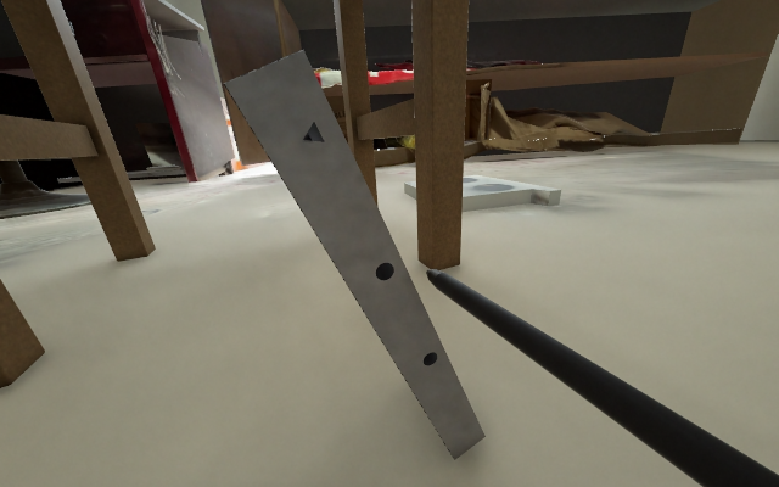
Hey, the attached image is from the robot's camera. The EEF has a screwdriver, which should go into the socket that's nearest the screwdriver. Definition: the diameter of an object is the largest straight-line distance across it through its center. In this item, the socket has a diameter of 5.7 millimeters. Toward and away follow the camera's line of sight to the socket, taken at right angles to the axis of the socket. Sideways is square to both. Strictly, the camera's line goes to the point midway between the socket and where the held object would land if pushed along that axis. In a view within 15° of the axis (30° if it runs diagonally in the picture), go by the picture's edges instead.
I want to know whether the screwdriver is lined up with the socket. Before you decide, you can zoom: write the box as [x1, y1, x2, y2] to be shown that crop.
[340, 200, 520, 380]
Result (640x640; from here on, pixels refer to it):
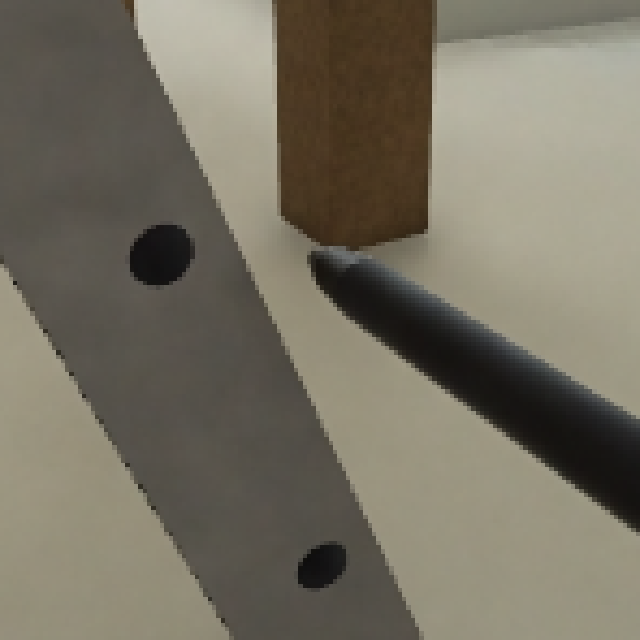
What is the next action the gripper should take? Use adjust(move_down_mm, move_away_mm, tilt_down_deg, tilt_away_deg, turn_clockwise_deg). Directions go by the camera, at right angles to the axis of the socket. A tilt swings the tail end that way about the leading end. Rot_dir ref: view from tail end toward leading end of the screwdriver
adjust(8.6, -4.9, 3, 3, 0)
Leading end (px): [315, 257]
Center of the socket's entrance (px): [161, 255]
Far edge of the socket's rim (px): [182, 275]
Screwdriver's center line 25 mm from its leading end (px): [537, 407]
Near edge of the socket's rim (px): [139, 235]
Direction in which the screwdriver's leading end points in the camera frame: [-0.35, -0.23, 0.91]
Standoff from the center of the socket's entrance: 8.4 mm
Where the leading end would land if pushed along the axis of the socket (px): [268, 217]
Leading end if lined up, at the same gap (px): [199, 300]
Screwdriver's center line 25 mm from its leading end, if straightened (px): [532, 441]
